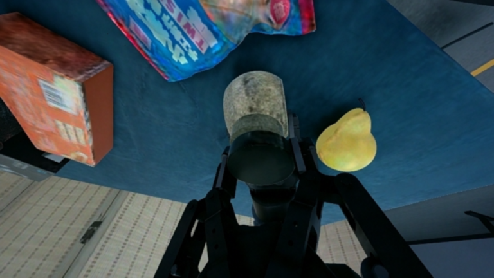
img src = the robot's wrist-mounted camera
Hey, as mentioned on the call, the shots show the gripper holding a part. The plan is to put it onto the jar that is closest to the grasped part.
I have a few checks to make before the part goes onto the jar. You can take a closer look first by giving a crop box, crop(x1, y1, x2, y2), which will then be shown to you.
crop(210, 100, 310, 200)
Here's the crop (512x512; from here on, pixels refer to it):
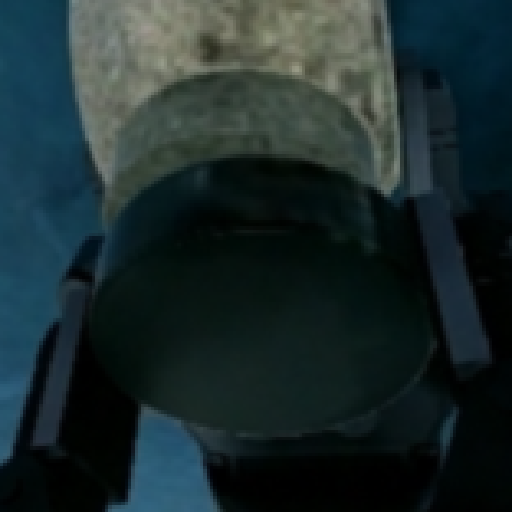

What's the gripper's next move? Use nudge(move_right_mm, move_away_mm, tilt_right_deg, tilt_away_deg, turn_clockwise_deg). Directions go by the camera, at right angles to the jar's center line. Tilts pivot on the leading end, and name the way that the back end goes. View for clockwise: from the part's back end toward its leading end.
nudge(-3.8, -2.9, -1, 5, 0)
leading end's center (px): (258, 272)
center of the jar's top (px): (239, 233)
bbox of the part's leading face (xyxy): [102, 150, 420, 365]
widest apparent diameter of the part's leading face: 318 px
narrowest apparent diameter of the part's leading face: 215 px
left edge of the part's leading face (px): (102, 268)
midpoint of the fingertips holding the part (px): (261, 279)
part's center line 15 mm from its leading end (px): (258, 335)
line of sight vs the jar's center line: 50 deg
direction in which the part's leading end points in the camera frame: [0.07, -0.68, 0.73]
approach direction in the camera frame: [0.07, -0.74, 0.67]
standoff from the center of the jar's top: 7 mm
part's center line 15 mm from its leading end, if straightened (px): (257, 340)
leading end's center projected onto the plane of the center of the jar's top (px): (258, 243)
